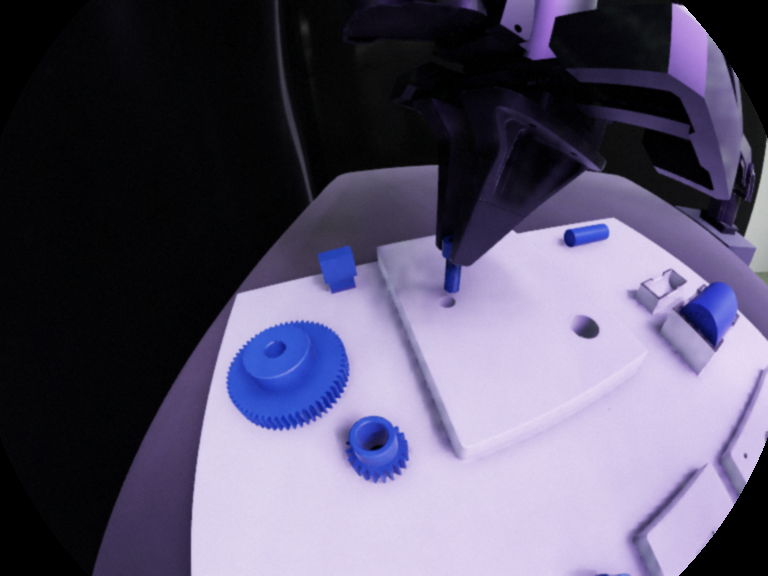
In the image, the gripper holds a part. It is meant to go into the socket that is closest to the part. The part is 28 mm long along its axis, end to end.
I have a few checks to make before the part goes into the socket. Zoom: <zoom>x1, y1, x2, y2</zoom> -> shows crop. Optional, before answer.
<zoom>410, 230, 510, 330</zoom>
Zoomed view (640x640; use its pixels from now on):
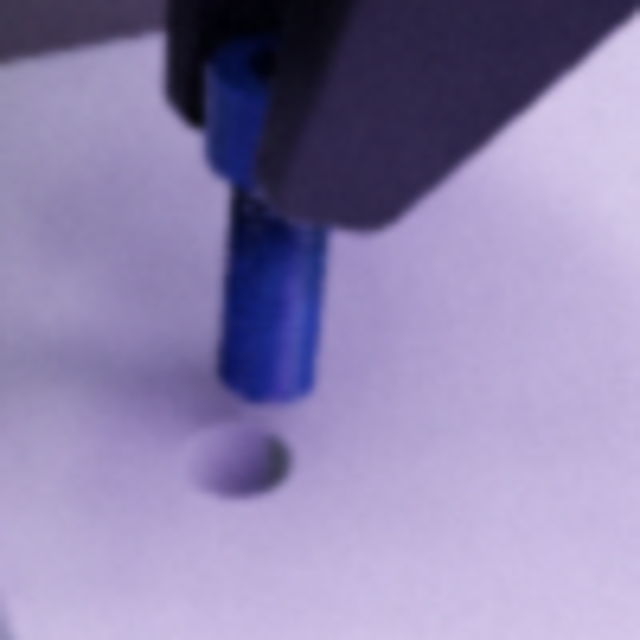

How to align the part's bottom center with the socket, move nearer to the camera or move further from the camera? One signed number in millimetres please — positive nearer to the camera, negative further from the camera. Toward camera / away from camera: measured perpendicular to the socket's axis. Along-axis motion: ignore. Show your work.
Bottom at [265, 379], socket at [235, 459]
Gap along the axis ≈ 2.6 mm
Pushed straight in, it lands at [265, 404]
Its miss has a component of 55.8 px further from the camera
Scale that way ≈ 7.63 px/mm
Offset = 55.8 / 7.63 = 7.3 mm
Answer: 7.3

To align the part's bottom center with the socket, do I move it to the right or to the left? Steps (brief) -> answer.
Bottom at [265, 379], socket at [235, 459]
Gap along the axis ≈ 2.6 mm
Pushed straight in, it lands at [265, 404]
Its miss has a component of 28.0 px to the right
Scale that way ≈ 12.13 px/mm
Offset = 28.0 / 12.13 = 2.3 mm
Answer: Left

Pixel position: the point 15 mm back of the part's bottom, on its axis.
[277, 221]

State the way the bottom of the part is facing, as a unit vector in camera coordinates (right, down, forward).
[0.07, 0.83, 0.56]
